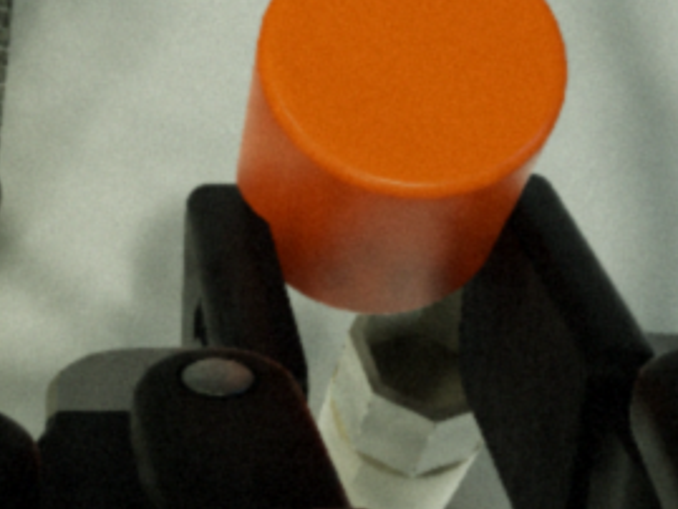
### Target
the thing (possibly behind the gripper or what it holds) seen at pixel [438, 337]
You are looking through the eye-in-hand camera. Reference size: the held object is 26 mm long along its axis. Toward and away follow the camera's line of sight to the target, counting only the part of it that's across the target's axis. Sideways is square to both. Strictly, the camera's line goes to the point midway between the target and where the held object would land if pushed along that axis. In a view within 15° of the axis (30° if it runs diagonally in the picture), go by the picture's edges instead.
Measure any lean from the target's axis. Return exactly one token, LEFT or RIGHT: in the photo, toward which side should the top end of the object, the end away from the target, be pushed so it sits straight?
LEFT
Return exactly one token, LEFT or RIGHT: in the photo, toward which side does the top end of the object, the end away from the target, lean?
RIGHT
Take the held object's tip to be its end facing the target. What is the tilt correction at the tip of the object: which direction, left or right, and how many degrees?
Right, 2°
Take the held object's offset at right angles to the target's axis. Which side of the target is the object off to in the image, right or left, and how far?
Left, 10.9 mm
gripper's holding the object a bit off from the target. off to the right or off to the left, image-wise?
to the left
